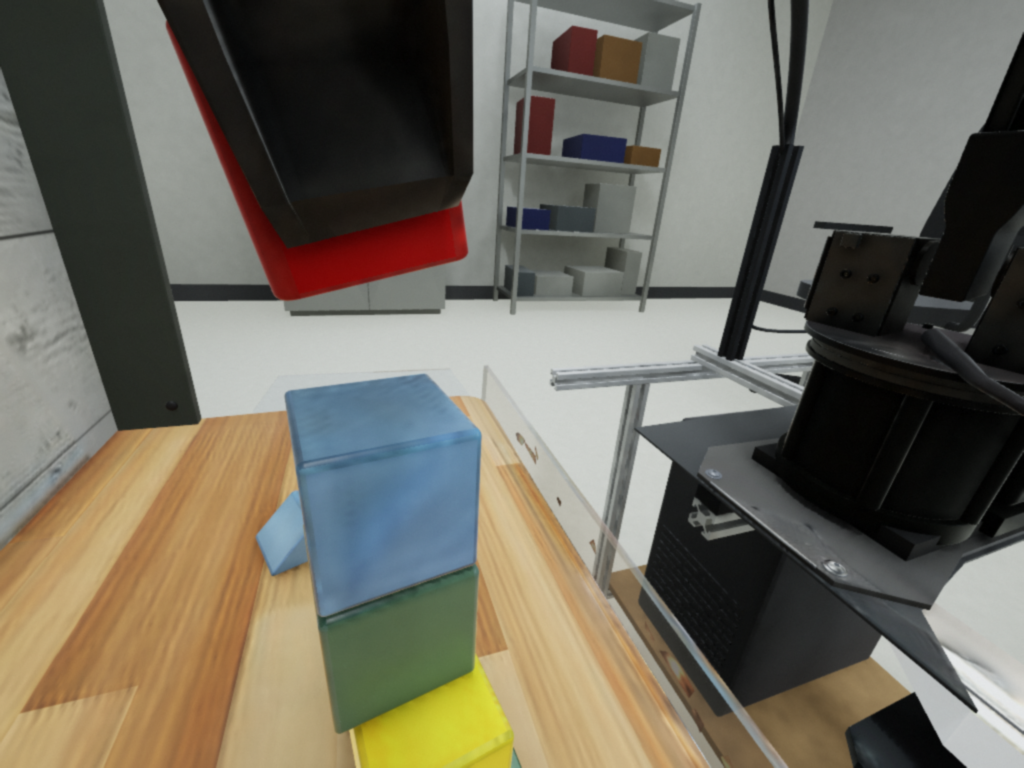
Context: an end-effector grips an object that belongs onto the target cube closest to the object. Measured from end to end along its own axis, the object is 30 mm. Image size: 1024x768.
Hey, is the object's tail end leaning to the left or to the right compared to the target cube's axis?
Left

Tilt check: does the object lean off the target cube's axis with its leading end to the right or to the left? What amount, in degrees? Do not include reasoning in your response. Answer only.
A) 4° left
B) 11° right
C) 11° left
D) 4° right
B

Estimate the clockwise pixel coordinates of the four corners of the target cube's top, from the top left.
(282,388), (428,370), (484,430), (294,469)

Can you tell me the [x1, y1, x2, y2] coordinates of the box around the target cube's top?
[282, 370, 484, 469]

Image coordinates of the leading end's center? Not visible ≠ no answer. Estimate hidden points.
(362,256)

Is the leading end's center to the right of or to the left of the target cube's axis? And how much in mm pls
Left, 0.9 mm

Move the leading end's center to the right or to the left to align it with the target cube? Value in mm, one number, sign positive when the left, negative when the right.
-0.9

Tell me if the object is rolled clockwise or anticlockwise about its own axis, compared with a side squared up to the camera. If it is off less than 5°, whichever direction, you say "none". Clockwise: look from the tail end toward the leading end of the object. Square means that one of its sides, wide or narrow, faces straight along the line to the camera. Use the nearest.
Anticlockwise

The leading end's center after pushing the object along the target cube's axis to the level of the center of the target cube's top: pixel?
(371,393)

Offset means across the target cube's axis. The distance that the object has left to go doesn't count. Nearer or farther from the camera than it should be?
farther

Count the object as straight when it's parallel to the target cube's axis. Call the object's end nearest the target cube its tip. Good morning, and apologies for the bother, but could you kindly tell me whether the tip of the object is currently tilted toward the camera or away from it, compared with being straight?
Away

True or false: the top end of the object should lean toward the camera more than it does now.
False

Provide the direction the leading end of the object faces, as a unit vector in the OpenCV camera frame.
[0.08, 0.83, 0.55]

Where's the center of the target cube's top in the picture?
(377,408)

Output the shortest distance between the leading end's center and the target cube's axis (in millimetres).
6.7 mm
